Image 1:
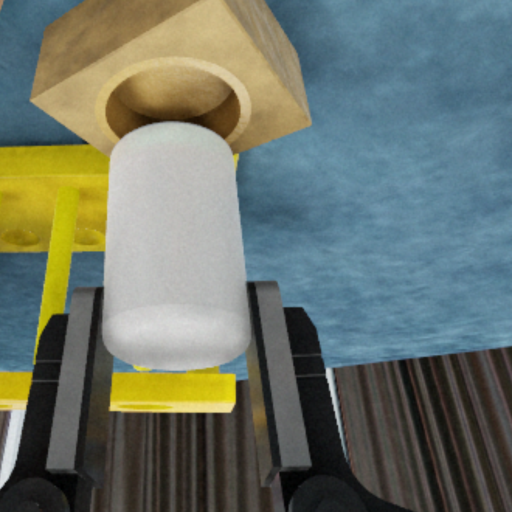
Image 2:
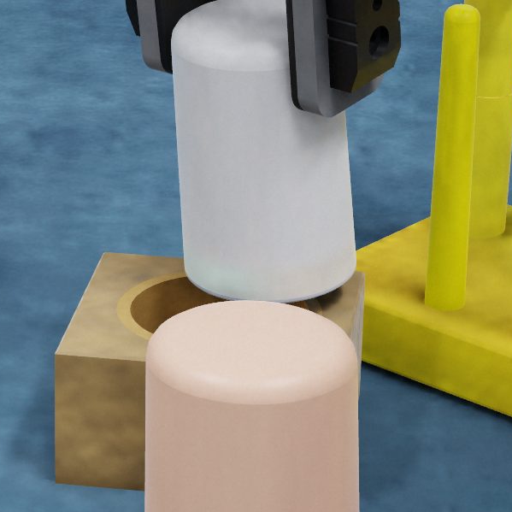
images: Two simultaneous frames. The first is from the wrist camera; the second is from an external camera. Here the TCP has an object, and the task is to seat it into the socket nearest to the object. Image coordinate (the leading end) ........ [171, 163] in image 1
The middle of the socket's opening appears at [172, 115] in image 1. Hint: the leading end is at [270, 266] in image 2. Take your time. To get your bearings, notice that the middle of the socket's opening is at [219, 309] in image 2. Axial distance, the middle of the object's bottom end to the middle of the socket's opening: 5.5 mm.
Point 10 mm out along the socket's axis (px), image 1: [173, 145]
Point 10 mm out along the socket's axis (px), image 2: [220, 265]
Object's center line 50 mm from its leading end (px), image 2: [264, 42]
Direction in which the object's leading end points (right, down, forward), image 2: [0.03, 0.89, 0.46]
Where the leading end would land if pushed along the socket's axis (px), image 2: [269, 289]
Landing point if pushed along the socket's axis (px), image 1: [171, 148]
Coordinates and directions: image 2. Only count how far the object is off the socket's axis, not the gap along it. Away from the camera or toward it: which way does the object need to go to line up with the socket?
toward
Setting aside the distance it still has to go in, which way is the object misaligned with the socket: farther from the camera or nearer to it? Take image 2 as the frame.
Farther
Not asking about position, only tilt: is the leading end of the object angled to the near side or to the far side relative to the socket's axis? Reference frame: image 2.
Far side
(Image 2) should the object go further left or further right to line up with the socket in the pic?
further left
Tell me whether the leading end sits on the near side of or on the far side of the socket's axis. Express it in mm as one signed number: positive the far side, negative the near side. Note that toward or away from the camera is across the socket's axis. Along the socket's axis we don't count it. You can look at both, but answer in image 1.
15
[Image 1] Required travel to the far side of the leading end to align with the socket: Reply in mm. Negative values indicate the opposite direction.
-15
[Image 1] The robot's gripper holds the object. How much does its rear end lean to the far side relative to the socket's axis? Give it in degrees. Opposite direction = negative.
-4
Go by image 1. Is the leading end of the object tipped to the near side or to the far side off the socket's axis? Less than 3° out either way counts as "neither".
Far side
